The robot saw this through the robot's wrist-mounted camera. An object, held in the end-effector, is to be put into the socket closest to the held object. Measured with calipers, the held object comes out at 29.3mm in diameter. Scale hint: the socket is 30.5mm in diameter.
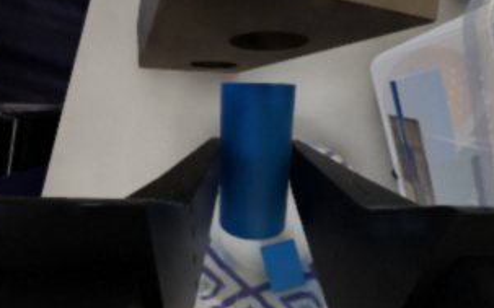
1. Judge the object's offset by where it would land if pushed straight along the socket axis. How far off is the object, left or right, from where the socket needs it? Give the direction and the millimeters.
3 mm left

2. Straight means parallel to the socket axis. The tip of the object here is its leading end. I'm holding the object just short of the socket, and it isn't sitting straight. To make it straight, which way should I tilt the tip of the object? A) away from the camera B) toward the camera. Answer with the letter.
A

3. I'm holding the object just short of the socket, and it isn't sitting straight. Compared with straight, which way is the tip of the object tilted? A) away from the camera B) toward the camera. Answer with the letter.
B

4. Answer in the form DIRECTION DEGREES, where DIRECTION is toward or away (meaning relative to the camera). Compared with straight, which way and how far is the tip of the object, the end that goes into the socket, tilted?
toward 4
